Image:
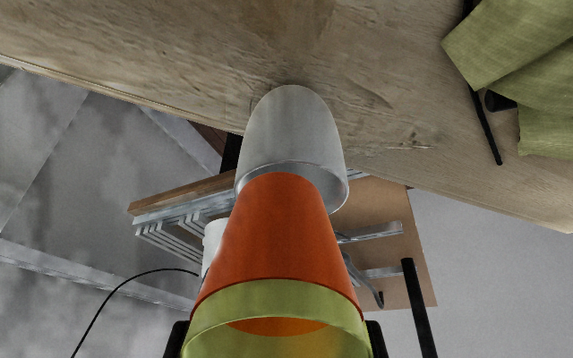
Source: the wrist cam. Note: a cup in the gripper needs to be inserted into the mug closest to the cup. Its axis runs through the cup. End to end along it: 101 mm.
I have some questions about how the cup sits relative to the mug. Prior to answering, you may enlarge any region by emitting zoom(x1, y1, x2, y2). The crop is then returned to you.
zoom(120, 8, 470, 358)
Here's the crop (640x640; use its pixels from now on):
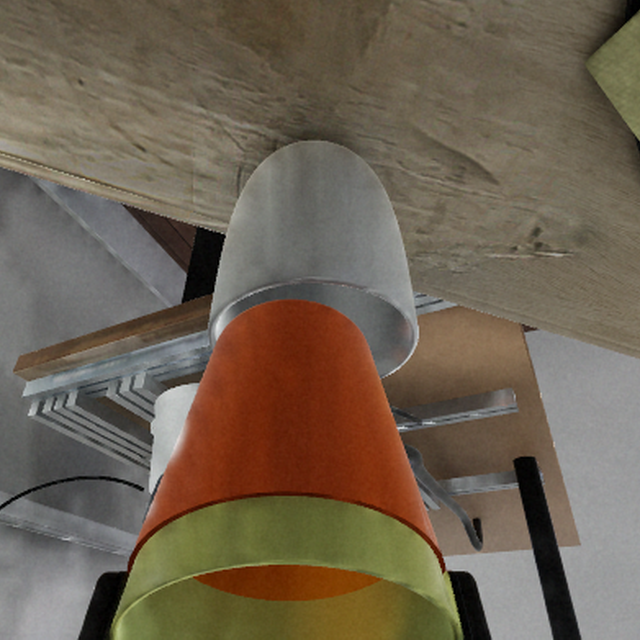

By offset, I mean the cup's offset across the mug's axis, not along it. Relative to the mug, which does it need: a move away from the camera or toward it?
away

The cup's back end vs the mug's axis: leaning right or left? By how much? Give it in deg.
1 degree right

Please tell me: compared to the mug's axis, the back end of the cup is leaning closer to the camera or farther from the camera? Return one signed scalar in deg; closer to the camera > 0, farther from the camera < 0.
20

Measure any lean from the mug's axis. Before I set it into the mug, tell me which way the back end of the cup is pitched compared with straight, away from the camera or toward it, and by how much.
Toward the camera by 20°
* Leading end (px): (292, 360)
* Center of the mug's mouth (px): (312, 345)
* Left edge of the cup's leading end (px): (215, 360)
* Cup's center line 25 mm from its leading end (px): (291, 407)
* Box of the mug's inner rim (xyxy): [214, 283, 411, 389]
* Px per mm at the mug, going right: 2.2
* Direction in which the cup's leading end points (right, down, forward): [-0.01, -0.57, 0.82]
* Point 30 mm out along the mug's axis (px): (312, 406)
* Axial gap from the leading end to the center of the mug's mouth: 21.8 mm
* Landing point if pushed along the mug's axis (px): (293, 314)
